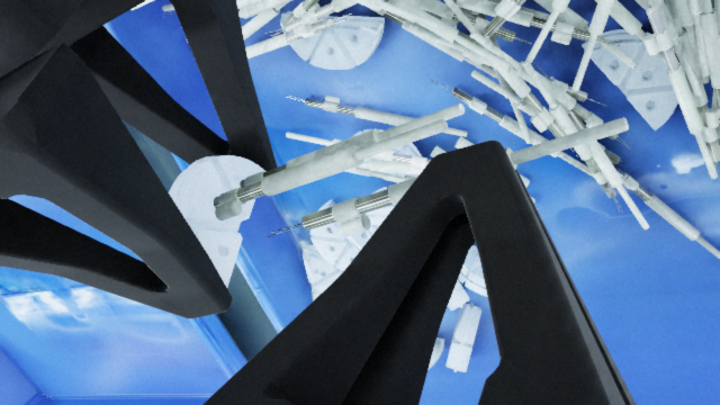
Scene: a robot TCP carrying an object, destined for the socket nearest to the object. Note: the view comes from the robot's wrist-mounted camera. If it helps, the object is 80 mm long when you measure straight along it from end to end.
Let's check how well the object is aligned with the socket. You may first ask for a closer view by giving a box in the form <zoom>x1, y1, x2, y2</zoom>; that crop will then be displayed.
<zoom>160, 110, 410, 360</zoom>
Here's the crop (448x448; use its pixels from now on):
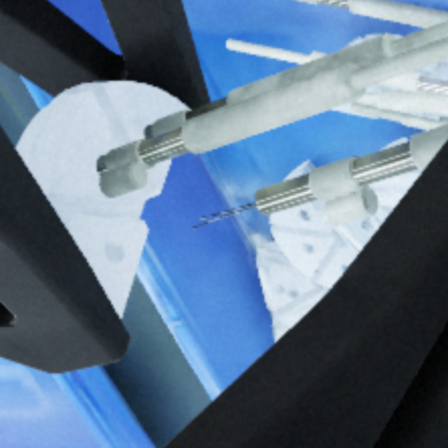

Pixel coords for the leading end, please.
(195,223)

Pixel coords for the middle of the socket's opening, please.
(112,250)

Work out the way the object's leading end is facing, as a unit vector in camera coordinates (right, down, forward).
[-0.84, 0.26, 0.47]

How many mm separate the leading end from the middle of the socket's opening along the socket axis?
16.3 mm

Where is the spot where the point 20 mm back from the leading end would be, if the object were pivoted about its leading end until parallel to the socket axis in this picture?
(320,186)

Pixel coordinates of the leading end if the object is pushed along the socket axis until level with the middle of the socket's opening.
(104,250)

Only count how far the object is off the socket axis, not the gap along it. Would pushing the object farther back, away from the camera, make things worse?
No

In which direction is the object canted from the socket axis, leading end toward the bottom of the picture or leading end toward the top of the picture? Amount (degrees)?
0.6° down

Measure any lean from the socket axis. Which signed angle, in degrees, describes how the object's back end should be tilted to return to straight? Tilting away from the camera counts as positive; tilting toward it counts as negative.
-3.8°

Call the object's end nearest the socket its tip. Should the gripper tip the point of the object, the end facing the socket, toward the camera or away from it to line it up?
Away from it
